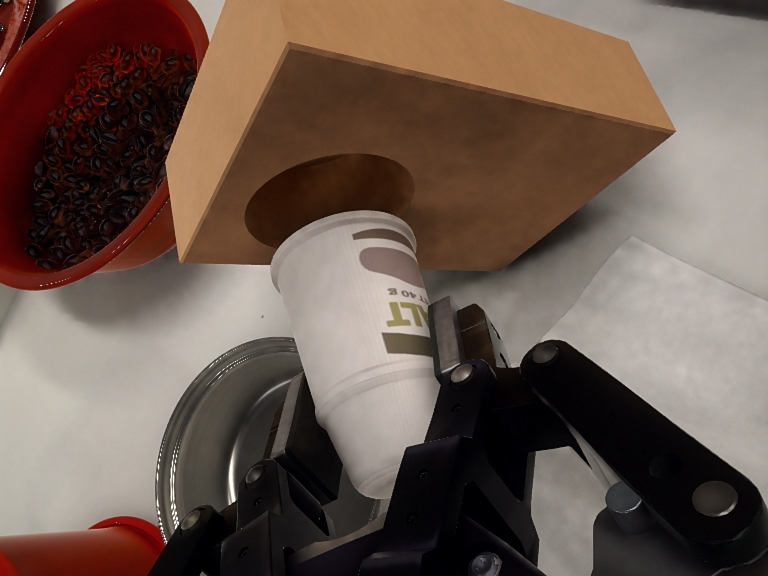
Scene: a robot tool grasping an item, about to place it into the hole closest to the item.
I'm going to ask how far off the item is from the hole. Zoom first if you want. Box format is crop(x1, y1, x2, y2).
crop(110, 50, 570, 510)
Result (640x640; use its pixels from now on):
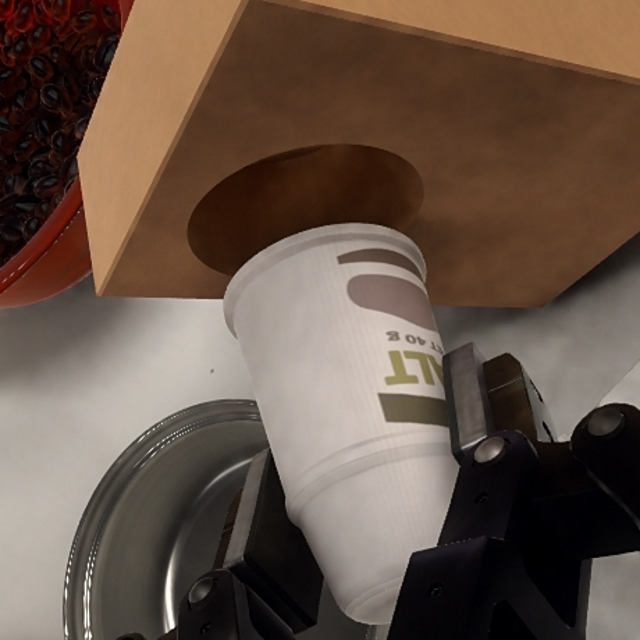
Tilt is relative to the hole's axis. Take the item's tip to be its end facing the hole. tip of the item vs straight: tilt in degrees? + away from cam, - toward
+7°
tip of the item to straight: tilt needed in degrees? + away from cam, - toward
-7°
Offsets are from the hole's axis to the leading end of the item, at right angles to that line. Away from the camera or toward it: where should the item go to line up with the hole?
Toward it
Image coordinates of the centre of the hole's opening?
[308, 219]
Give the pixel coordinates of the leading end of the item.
[324, 289]
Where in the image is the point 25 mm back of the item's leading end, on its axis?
[353, 385]
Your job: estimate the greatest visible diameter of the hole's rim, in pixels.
241
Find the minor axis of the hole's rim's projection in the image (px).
127
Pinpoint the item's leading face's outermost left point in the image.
[225, 317]
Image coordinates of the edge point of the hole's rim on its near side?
[290, 150]
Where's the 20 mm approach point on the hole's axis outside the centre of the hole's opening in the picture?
[329, 304]
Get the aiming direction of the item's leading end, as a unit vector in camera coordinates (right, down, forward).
[-0.27, -0.82, 0.50]
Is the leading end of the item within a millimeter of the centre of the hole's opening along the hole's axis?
no
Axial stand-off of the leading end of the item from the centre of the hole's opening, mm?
7 mm
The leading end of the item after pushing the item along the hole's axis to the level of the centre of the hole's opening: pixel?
[318, 262]
